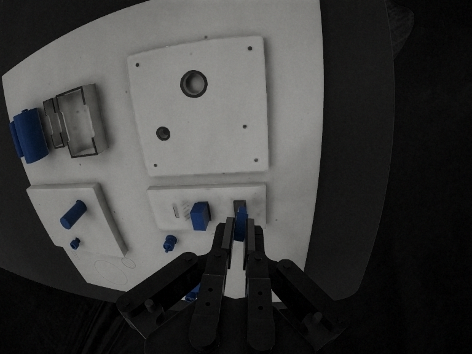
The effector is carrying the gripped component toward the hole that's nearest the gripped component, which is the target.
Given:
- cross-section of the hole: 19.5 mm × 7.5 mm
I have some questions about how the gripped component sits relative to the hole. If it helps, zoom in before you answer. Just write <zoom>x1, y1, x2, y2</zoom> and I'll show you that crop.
<zoom>200, 170, 300, 270</zoom>
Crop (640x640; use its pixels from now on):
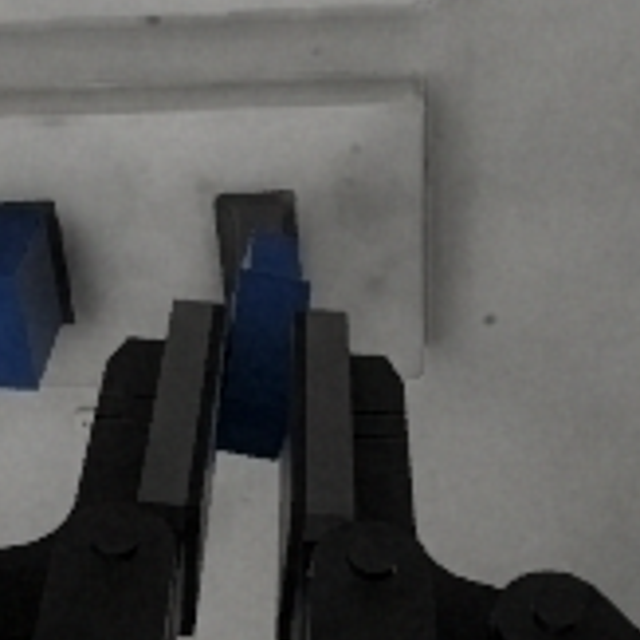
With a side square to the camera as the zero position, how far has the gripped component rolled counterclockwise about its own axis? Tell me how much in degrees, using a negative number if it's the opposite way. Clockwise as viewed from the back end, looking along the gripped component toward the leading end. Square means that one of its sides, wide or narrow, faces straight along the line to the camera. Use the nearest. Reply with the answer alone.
-9
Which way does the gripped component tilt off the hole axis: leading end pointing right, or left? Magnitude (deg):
right, 1°
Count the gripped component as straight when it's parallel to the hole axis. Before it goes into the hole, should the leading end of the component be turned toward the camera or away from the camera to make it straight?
away
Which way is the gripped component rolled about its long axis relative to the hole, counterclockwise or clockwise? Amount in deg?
clockwise, 16°
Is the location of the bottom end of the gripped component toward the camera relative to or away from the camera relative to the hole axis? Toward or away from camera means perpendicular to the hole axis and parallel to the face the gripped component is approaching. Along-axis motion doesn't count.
toward
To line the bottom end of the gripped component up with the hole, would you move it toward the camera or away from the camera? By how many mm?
away, 8.5 mm
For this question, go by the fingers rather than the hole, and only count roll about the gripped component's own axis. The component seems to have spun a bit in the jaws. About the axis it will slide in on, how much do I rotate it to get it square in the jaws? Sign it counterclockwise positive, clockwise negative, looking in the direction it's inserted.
9°
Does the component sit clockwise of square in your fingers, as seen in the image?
Yes
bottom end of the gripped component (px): (262, 283)
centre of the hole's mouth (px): (259, 259)
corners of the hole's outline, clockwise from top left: (229, 206), (281, 204), (288, 310), (239, 312)
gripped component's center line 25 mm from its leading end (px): (251, 419)
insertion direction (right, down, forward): [0.06, -0.46, 0.89]
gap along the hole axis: 17.1 mm
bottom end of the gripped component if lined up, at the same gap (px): (254, 332)
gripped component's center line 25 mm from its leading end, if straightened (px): (254, 407)
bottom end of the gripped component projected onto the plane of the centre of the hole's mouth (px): (266, 213)
